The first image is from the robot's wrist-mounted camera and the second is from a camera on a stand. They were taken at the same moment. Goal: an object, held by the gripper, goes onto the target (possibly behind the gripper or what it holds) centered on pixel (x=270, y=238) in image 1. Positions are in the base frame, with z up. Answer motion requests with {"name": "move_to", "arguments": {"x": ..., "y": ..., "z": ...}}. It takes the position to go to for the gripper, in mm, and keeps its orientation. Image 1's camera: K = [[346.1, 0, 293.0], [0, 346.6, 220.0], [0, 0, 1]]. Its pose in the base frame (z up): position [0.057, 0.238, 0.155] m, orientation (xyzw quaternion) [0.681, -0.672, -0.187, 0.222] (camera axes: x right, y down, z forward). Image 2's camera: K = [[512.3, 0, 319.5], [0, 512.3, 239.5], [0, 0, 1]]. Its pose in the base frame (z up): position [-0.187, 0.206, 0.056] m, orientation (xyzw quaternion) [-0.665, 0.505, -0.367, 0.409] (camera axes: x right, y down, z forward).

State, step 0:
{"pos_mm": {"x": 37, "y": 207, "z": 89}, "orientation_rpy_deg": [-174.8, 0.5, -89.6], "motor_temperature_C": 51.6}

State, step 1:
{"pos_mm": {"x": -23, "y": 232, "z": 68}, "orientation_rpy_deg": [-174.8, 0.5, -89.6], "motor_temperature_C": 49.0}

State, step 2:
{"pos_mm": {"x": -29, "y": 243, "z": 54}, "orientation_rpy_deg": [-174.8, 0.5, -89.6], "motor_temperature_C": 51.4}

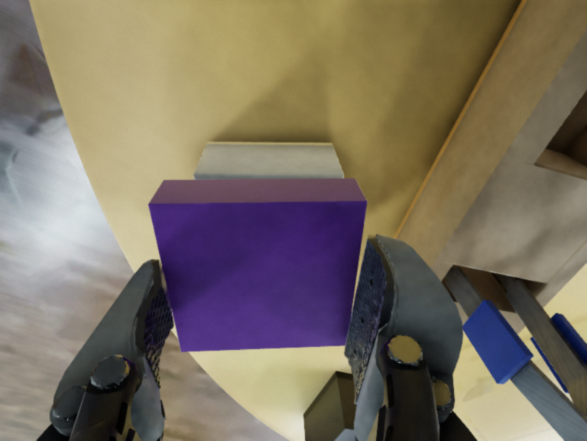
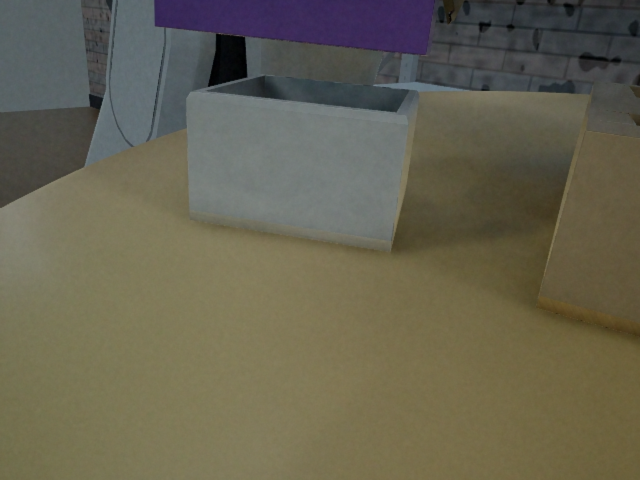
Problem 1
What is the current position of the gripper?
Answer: {"x": -29, "y": 243, "z": 54}

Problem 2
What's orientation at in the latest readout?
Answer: [-174.8, 0.5, -89.6]

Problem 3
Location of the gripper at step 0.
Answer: {"x": 37, "y": 207, "z": 89}

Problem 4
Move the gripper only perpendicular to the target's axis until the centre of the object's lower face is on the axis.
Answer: {"name": "move_to", "arguments": {"x": -30, "y": 241, "z": 54}}

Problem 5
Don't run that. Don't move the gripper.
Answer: {"name": "move_to", "arguments": {"x": -29, "y": 243, "z": 54}}
